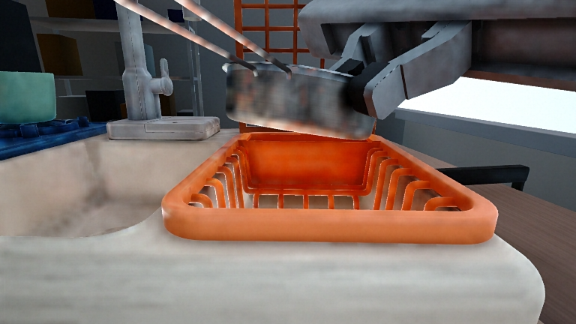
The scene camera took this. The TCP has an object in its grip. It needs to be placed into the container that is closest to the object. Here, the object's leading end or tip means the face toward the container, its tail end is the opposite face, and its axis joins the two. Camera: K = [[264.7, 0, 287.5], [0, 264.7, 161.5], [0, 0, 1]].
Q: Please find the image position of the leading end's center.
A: (296, 129)
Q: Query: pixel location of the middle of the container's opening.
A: (312, 154)
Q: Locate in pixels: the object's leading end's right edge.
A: (365, 140)
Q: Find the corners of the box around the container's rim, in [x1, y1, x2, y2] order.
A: [168, 132, 490, 211]
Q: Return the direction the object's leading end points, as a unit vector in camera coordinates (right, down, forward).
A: [-0.15, 0.98, 0.16]
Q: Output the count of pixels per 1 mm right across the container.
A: 1.6
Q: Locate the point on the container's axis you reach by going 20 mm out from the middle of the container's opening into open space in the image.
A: (313, 121)
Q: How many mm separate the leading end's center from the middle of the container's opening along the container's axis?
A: 14.0 mm
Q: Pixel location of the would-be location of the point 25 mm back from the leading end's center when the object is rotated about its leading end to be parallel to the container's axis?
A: (297, 88)
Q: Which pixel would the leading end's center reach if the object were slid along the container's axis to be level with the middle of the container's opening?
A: (296, 151)
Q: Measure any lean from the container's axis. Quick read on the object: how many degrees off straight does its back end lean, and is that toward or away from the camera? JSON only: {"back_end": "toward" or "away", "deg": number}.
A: {"back_end": "away", "deg": 8}
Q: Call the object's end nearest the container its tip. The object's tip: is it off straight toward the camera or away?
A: Toward, by 8°.
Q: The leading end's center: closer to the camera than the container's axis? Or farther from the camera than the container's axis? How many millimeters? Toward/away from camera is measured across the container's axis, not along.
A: Hard to tell from this view: somewhere between 4.0 mm farther and 15.0 mm farther. I'd look again from closer, or from another side.
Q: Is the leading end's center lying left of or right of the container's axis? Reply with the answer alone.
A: left
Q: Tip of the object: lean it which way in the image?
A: Right
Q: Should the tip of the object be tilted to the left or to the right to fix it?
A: The tip should be tilted to the right.
